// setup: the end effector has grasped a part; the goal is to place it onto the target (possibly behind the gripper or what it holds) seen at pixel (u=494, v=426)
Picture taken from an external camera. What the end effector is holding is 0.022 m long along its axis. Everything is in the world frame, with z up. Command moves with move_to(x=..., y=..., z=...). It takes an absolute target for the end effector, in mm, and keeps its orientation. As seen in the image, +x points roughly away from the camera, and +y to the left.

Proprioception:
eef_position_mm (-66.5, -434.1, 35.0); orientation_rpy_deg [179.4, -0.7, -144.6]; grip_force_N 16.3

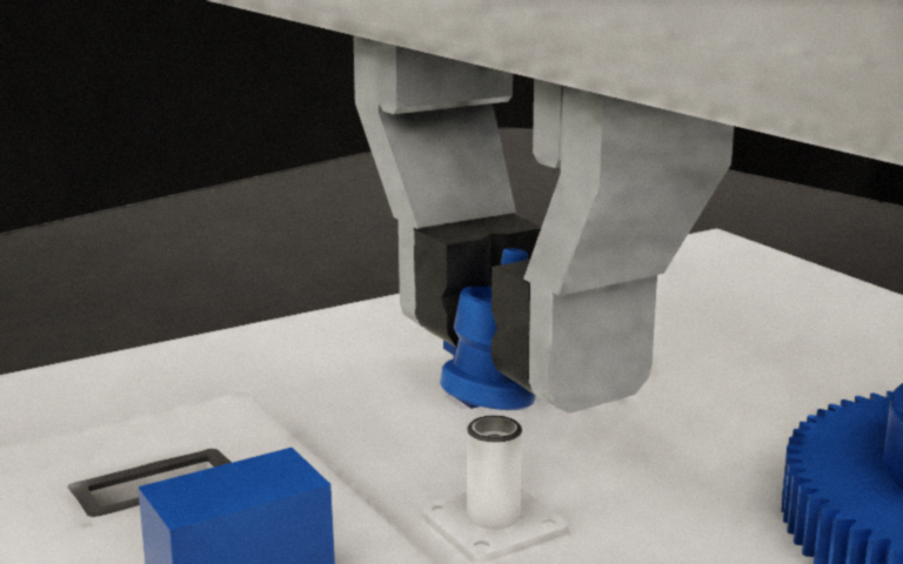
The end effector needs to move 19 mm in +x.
move_to(x=-47.5, y=-434.1, z=35.0)
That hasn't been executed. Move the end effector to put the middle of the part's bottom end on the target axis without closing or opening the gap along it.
move_to(x=-65.4, y=-435.3, z=35.0)
